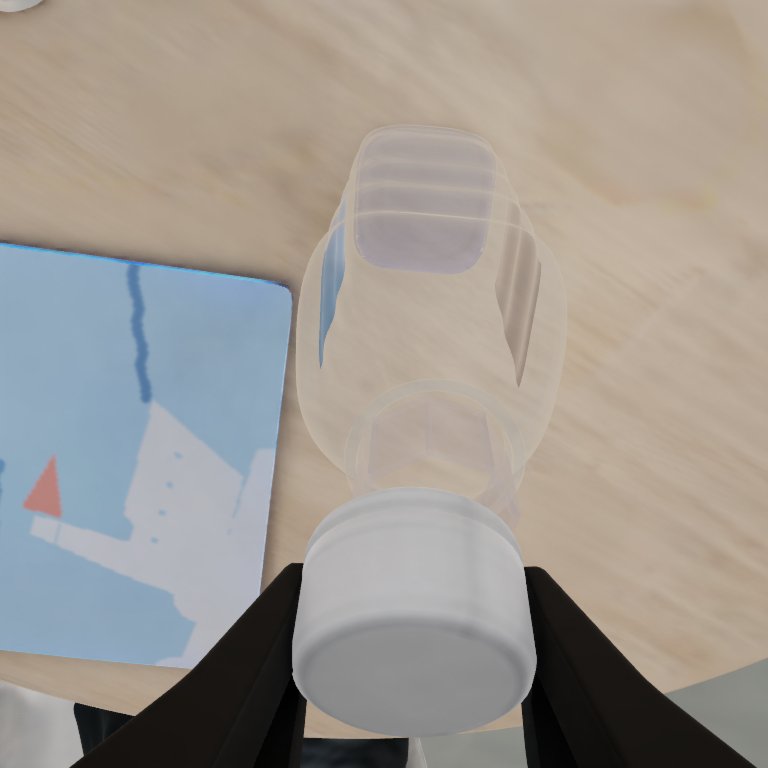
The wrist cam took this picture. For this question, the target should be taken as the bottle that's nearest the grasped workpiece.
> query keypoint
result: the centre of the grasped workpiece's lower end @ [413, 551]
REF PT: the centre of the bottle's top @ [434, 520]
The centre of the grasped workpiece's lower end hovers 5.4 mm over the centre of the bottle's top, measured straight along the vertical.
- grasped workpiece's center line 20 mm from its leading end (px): [411, 674]
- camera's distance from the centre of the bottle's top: 11.7 cm
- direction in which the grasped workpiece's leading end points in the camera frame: [0.04, -0.63, 0.78]
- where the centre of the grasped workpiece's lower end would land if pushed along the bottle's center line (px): [413, 528]
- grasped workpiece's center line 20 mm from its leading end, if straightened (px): [413, 656]

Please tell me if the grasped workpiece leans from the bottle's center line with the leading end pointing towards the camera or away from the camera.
towards

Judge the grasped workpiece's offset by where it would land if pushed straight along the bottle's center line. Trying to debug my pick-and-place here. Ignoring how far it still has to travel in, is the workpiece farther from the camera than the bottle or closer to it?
Farther

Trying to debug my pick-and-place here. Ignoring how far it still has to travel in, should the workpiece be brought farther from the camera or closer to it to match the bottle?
Closer

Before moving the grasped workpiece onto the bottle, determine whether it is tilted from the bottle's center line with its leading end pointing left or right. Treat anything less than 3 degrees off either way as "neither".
neither
